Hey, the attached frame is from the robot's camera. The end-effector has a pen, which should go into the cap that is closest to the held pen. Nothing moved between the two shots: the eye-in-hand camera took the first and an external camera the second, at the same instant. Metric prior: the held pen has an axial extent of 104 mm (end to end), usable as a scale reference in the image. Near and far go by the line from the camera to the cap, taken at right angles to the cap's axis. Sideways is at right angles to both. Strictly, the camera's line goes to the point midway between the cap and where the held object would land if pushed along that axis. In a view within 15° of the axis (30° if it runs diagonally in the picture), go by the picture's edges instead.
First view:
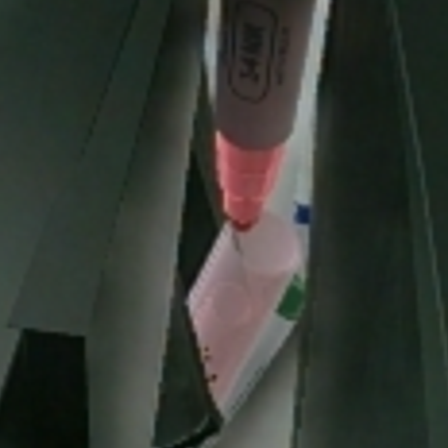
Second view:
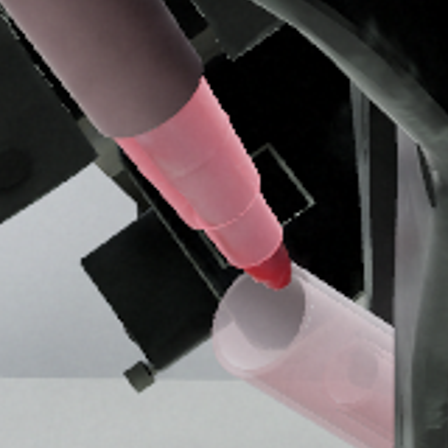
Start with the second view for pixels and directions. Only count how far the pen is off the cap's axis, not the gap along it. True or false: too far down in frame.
False

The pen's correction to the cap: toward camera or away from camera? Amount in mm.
Away from camera, 1.1 mm.

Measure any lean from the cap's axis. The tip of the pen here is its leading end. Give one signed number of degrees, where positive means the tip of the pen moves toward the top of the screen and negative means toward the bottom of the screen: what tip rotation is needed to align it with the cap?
17

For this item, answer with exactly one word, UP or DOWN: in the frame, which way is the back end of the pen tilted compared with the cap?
UP
